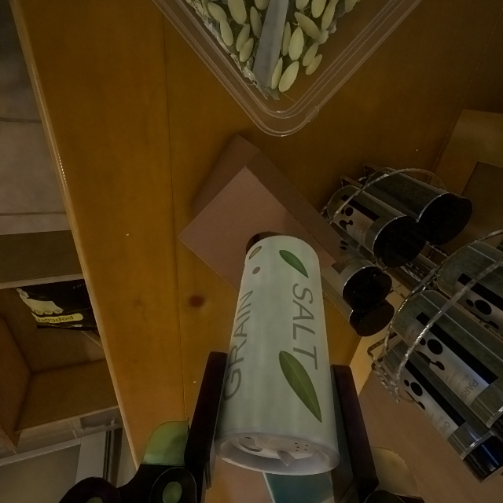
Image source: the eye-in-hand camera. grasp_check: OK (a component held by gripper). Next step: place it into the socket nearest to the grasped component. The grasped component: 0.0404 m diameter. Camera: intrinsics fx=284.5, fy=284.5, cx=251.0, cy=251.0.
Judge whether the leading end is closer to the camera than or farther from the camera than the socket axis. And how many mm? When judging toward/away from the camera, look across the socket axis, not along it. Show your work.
Leading end at (281, 262), socket at (273, 256)
Gap along the axis ≈ 35.7 mm
Pushed straight in, it lands at (293, 230)
Its miss has a component of 32.0 px closer to the camera
Scale that way ≈ 1.18 px/mm
Offset = 32.0 / 1.18 = 27.1 mm
Answer: 27.1 mm closer
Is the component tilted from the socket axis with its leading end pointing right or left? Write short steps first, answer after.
Leading end at (281, 262)
50 mm back along its center line: (278, 341)
If it were straight, that would be at (255, 332)
The difference has a component of 24.9 px right
At about 2.38 px/mm, that's 24.9 / 2.38 = 10.5 mm
Its tail end leans asin(10.5 / 50) = 12° that way, so its leading end points left
Answer: Left
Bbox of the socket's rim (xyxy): [245, 231, 301, 278]
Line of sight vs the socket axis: 39 deg
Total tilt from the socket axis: 12 deg
